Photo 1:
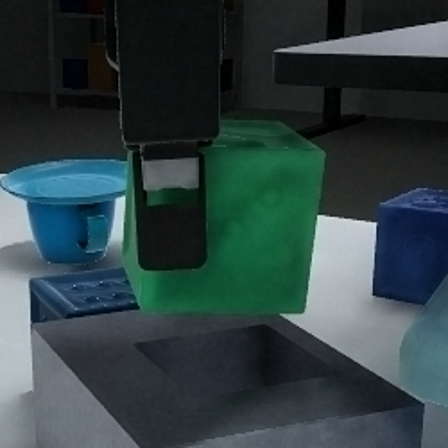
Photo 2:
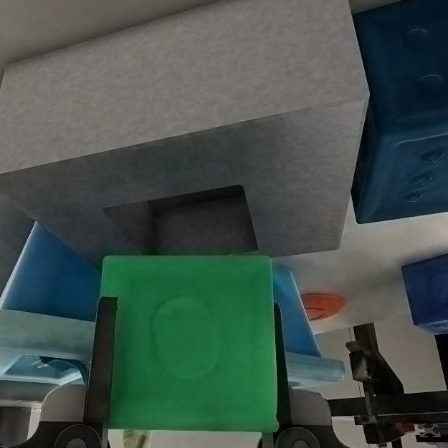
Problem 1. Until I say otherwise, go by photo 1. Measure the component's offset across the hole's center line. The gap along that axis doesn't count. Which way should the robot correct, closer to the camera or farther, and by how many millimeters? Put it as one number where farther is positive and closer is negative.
+1.2 mm
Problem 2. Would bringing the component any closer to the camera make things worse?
Yes
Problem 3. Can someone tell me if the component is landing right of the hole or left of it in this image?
It's landing left of it.
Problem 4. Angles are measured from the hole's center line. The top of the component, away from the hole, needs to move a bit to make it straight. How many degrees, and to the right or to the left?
4° to the left
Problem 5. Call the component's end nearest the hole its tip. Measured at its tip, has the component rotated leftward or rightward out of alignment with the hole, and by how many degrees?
Leftward, 4°
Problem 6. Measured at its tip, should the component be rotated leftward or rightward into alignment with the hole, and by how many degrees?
Rightward, 4°
